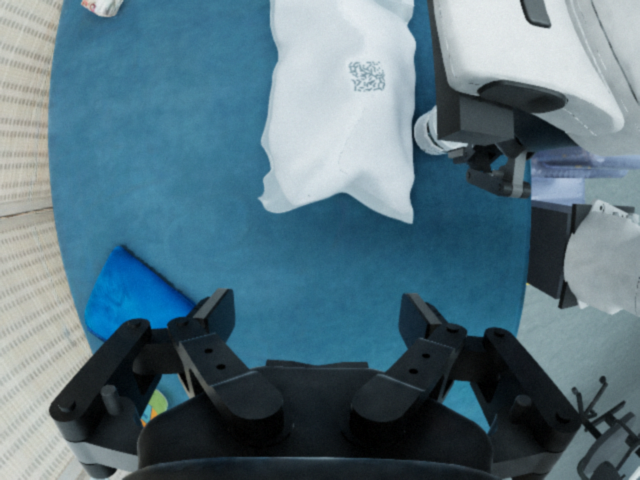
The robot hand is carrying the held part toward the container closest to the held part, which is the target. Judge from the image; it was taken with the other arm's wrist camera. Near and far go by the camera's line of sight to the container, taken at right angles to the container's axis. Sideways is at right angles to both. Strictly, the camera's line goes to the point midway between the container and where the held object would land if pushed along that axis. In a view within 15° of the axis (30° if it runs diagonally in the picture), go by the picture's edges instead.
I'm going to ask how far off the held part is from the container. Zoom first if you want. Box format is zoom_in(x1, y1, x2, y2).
zoom_in(400, 70, 510, 180)
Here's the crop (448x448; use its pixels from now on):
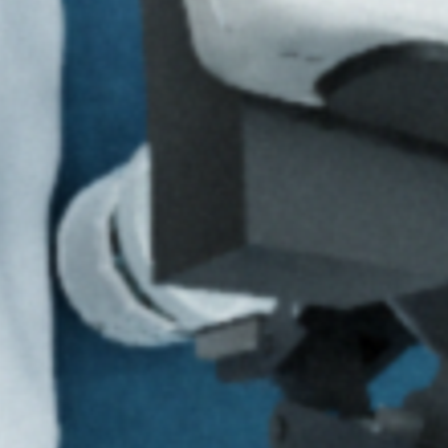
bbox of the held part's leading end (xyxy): [116, 122, 316, 335]
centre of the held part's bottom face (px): [219, 226]
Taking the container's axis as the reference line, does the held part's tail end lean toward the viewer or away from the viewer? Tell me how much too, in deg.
2 degrees toward
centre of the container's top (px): [185, 242]
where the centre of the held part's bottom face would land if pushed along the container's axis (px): [174, 243]
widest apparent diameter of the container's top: 178 px
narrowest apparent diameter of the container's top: 152 px
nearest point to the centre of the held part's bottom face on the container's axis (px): [230, 226]
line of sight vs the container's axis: 26 degrees
